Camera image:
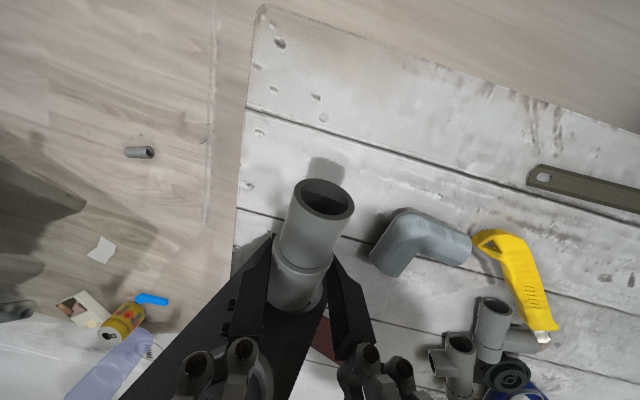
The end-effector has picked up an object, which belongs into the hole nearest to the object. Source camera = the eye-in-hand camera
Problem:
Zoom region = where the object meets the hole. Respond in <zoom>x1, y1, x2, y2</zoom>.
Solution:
<zoom>160, 150, 380, 370</zoom>
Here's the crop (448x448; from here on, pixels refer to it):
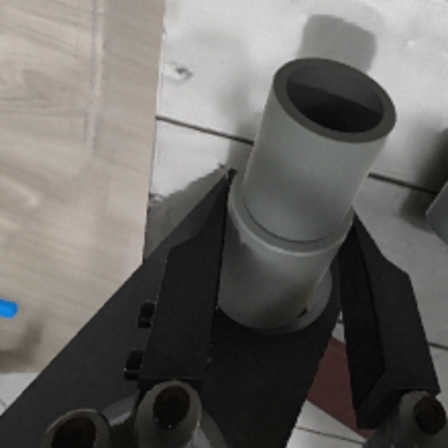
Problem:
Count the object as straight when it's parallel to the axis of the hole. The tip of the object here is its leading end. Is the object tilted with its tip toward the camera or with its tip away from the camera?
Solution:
It's tilted 2° with its tip away from the camera.
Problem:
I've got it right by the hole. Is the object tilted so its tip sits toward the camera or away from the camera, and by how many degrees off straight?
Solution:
Tip away from the camera, 2°
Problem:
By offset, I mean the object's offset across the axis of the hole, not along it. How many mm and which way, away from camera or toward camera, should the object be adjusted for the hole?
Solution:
5.6 mm away from the camera.
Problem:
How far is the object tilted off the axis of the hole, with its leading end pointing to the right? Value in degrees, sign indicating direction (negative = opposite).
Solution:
-2
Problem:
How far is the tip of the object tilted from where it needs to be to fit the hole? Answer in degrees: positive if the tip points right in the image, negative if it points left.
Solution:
-2°
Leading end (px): (262, 274)
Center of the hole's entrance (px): (273, 272)
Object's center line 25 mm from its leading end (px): (280, 231)
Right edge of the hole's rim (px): (321, 288)
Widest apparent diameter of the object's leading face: 105 px
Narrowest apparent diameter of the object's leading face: 98 px
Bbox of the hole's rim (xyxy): [221, 229, 321, 323]
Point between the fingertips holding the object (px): (284, 184)
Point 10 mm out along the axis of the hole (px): (279, 255)
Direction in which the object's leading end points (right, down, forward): [-0.30, 0.74, 0.60]
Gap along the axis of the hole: 5.4 mm
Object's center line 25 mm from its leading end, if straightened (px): (277, 227)
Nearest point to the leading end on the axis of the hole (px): (276, 263)
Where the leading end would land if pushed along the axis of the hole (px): (259, 283)
